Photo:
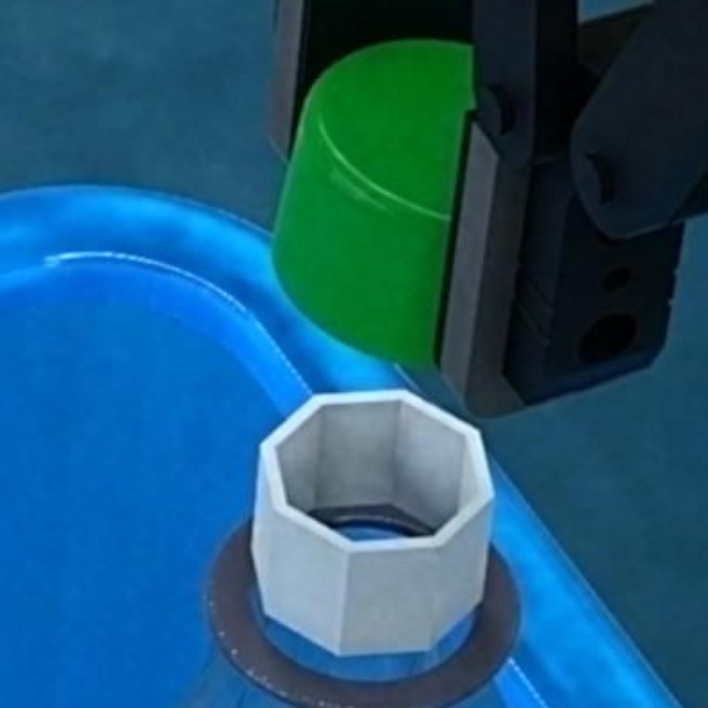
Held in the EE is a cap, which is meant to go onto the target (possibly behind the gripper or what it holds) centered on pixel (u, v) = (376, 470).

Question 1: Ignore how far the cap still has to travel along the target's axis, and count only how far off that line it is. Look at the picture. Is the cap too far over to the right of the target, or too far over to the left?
right
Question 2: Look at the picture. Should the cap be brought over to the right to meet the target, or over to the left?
left
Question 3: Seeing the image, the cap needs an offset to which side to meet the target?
The left
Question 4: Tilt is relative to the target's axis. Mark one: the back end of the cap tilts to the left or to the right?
right
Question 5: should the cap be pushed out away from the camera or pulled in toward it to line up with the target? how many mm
pushed out away from the camera, 5.2 mm
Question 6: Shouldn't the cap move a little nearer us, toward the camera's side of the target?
No
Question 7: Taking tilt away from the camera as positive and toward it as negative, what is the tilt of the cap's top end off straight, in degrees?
+4°
